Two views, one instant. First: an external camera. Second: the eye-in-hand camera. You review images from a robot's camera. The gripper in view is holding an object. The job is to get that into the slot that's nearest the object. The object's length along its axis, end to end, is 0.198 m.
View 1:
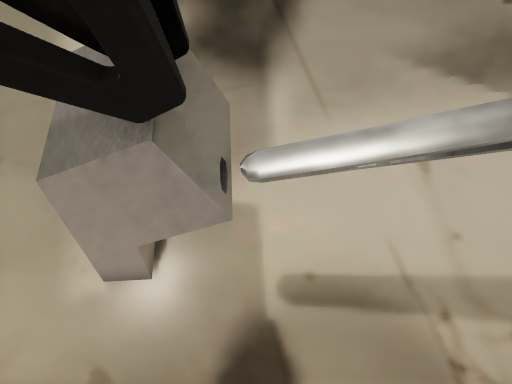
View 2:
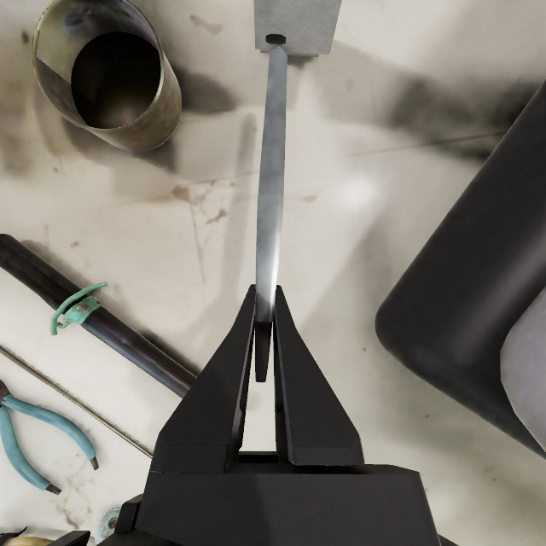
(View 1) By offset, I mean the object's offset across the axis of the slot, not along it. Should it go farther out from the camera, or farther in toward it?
Farther in toward the camera, 3.4 mm.

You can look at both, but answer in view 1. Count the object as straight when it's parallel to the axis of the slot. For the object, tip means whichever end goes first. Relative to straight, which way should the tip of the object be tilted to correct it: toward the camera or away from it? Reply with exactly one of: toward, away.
away

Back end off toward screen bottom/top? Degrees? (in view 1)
Toward screen bottom, 8°

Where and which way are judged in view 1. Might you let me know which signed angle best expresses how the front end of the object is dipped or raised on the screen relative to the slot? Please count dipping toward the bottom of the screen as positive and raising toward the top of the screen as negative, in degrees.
-8°

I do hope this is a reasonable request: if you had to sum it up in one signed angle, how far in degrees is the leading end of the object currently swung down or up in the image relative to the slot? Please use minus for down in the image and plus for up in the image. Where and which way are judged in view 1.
+8°
